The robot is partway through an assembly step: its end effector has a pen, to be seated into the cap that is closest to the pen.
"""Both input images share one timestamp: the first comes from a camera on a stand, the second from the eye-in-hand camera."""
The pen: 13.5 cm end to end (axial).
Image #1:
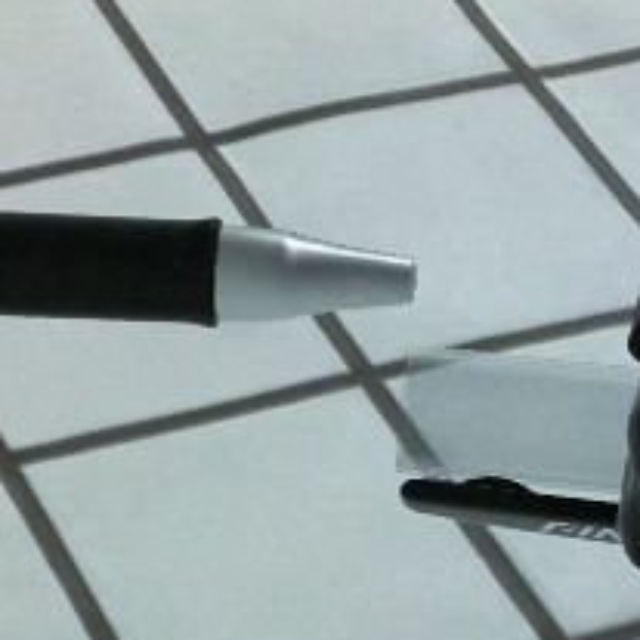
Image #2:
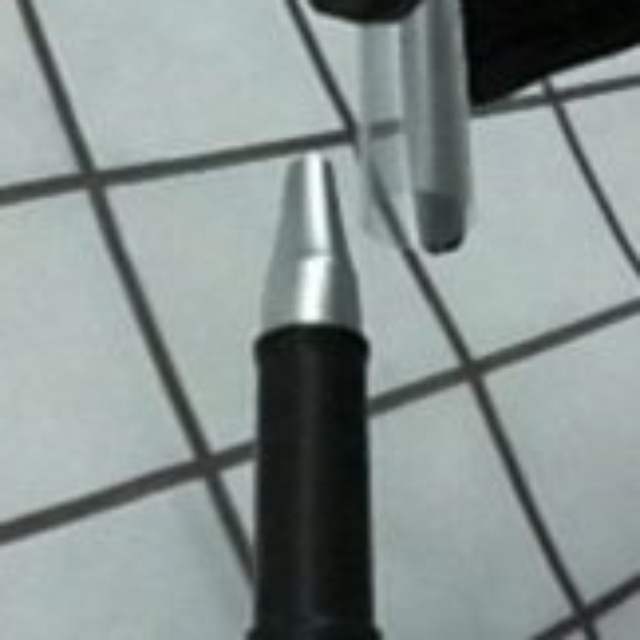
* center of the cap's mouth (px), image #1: [403, 409]
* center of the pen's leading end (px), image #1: [415, 281]
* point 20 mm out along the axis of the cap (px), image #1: [141, 384]
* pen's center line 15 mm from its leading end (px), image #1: [223, 273]
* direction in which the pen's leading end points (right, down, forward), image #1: [1.00, 0.05, -0.08]
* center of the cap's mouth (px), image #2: [419, 221]
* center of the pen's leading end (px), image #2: [310, 164]
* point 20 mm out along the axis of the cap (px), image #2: [429, 442]
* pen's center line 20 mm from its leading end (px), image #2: [312, 404]
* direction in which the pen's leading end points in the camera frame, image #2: [-0.01, -0.85, 0.53]
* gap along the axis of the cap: 0.4 mm
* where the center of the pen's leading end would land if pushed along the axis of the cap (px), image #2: [310, 159]
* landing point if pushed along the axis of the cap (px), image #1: [421, 281]
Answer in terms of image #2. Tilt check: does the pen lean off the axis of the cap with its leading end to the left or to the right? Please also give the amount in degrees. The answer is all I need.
0°
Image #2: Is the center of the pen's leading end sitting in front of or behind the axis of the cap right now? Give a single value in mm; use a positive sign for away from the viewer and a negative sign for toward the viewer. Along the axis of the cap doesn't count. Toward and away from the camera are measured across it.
-9.7
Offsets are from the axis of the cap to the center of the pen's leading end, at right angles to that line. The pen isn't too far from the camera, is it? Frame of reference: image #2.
No, it isn't.
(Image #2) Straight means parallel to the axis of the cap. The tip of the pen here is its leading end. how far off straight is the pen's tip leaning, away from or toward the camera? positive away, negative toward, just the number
-3°
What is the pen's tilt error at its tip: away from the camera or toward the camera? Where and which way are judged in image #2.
The tip is off by 3° toward the camera.
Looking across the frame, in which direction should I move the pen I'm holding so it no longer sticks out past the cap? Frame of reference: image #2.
To the right.
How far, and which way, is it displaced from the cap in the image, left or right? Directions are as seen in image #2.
8.7 mm left
